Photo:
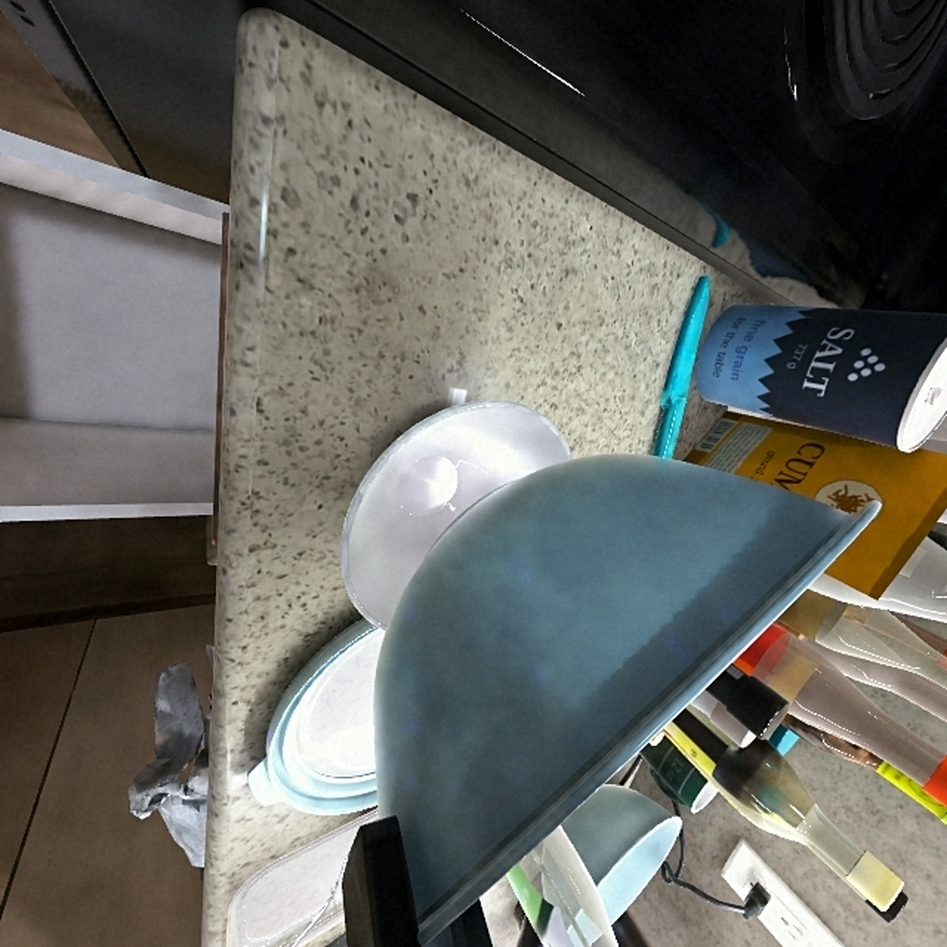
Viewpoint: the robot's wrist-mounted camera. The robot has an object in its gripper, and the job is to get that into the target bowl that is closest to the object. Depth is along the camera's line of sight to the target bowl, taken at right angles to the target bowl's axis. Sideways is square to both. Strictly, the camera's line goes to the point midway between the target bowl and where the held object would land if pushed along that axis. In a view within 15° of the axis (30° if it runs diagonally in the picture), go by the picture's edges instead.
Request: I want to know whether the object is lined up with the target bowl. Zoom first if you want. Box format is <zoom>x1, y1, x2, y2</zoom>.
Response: <zoom>200, 220, 760, 780</zoom>
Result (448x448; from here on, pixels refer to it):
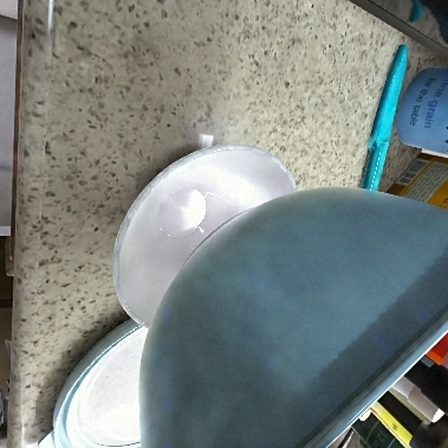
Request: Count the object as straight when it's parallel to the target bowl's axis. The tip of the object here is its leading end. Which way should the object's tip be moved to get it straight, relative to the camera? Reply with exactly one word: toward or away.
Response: away
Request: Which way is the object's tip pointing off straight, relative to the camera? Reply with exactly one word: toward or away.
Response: toward
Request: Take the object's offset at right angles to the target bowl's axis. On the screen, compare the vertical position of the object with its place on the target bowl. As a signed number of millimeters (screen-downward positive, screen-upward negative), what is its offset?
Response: -1.3 mm
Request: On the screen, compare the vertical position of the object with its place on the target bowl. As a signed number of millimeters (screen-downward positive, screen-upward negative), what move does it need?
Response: +1.3 mm
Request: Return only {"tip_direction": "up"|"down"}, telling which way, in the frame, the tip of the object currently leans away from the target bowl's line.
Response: {"tip_direction": "up"}
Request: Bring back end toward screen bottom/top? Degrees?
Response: Toward screen top, 6°
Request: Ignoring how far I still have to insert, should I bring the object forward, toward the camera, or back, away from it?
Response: I should bring it back.
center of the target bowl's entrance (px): (218, 248)
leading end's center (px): (235, 261)
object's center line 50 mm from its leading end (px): (299, 336)
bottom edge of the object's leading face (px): (180, 312)
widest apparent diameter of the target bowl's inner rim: 202 px
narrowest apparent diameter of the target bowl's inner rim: 147 px
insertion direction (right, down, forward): [-0.51, -0.37, 0.78]
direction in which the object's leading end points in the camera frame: [-0.57, -0.60, 0.57]
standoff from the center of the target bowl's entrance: 21.8 mm
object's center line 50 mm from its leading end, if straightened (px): (298, 320)
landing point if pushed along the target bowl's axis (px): (215, 243)
